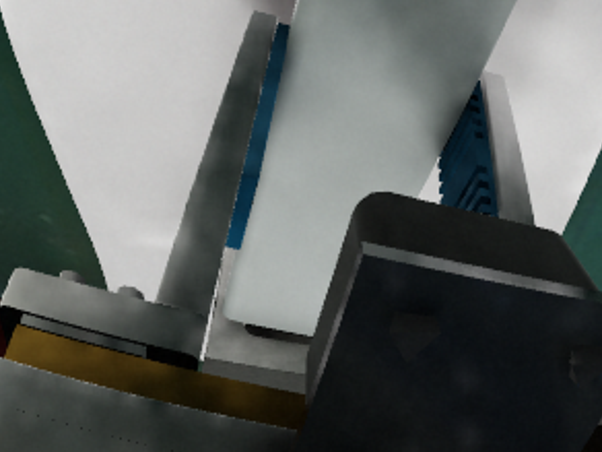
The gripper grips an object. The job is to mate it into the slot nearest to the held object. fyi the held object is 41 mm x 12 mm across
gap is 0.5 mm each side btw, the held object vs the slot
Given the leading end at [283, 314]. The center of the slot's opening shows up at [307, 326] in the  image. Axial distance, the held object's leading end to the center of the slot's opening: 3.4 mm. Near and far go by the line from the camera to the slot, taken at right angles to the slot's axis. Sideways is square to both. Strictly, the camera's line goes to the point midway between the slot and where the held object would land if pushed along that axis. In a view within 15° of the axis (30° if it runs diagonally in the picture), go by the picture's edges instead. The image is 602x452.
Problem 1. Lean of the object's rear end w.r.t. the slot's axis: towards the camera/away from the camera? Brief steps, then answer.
Leading end at [283, 314]
50 mm back along its center line: [318, 226]
If it were straight, that would be at [313, 238]
The difference has a component of 13.5 px away from the camera
At about 3.09 px/mm, that's 13.5 / 3.09 = 4.4 mm
Its rear end leans asin(4.4 / 50) = 5° that way, so its leading end points towards the camera
=> Away

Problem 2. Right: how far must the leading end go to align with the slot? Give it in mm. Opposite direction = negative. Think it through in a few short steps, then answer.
Leading end at [283, 314], slot at [307, 326]
Gap along the axis ≈ 3.4 mm
Pushed straight in, it lands at [282, 318]
Its miss has a component of 26.0 px left
Scale that way ≈ 2.99 px/mm
Offset = 26.0 / 2.99 = 8.7 mm
=> 8.7
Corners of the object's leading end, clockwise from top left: [226, 286], [345, 311], [342, 342], [219, 317]
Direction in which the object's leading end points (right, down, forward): [-0.19, 0.66, 0.72]
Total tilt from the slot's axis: 5°
